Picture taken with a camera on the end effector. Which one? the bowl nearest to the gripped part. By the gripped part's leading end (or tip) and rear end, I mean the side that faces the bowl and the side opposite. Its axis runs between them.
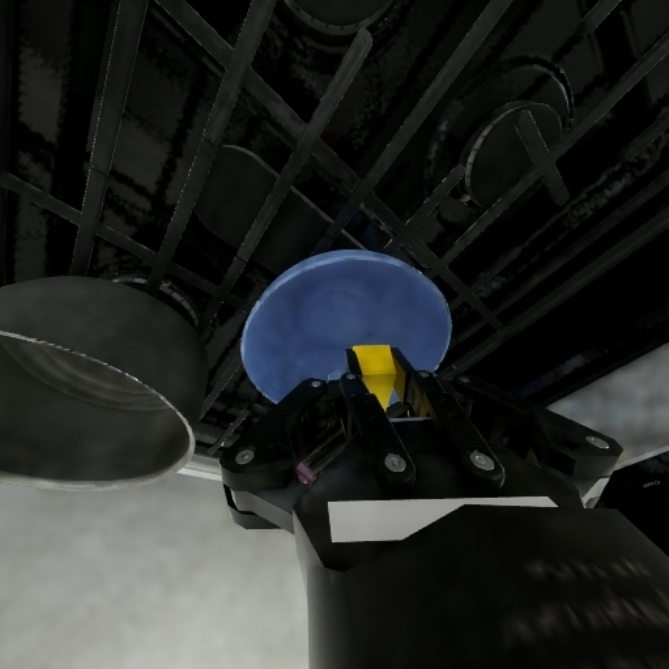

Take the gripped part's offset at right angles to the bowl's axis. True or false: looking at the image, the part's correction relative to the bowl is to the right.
False

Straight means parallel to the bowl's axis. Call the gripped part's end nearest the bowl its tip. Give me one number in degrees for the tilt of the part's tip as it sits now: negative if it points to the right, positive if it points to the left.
-3°

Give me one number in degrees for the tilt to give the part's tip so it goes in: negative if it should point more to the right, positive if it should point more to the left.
+3°

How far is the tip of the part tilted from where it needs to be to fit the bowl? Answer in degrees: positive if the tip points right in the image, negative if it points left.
+3°

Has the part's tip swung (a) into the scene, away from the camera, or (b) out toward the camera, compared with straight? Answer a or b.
b

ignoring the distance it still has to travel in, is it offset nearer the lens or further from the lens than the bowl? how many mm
further from the lens, 15 mm

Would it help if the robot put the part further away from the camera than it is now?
No
